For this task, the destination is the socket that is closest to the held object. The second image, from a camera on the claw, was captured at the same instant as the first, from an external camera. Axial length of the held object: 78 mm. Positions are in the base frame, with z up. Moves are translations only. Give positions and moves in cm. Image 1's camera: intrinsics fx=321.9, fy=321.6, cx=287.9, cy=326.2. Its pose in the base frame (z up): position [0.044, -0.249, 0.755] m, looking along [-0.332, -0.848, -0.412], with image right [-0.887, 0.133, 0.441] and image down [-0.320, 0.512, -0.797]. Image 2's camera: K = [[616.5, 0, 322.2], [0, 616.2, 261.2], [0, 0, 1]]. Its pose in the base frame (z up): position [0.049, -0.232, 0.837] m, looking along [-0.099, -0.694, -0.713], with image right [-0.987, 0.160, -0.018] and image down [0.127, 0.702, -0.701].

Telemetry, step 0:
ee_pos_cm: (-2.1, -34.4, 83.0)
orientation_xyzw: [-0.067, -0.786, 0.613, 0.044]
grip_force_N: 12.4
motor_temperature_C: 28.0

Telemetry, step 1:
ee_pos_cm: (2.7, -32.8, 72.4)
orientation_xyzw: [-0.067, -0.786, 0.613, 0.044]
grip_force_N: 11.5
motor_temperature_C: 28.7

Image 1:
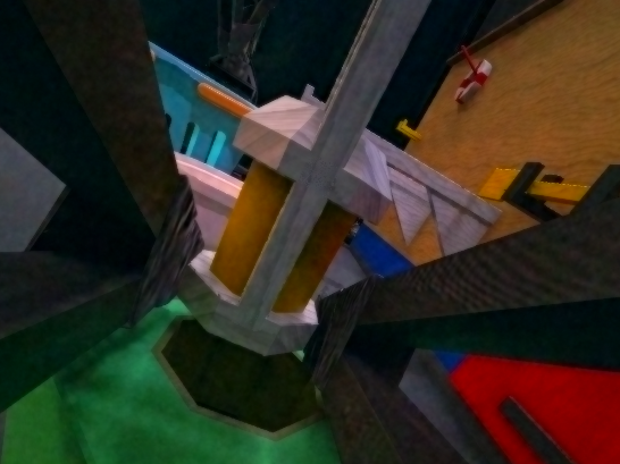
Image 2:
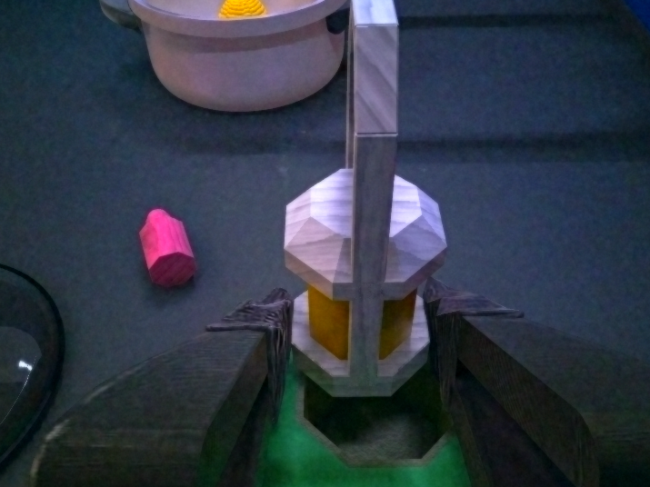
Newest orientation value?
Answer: [-0.067, -0.786, 0.613, 0.044]
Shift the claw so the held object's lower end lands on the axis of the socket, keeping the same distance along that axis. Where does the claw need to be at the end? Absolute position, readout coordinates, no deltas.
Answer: (2.3, -32.0, 72.4)
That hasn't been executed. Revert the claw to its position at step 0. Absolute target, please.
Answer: (-2.1, -34.4, 83.0)
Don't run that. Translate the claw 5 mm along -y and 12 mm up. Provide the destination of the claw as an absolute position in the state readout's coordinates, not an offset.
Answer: (2.7, -33.3, 73.6)
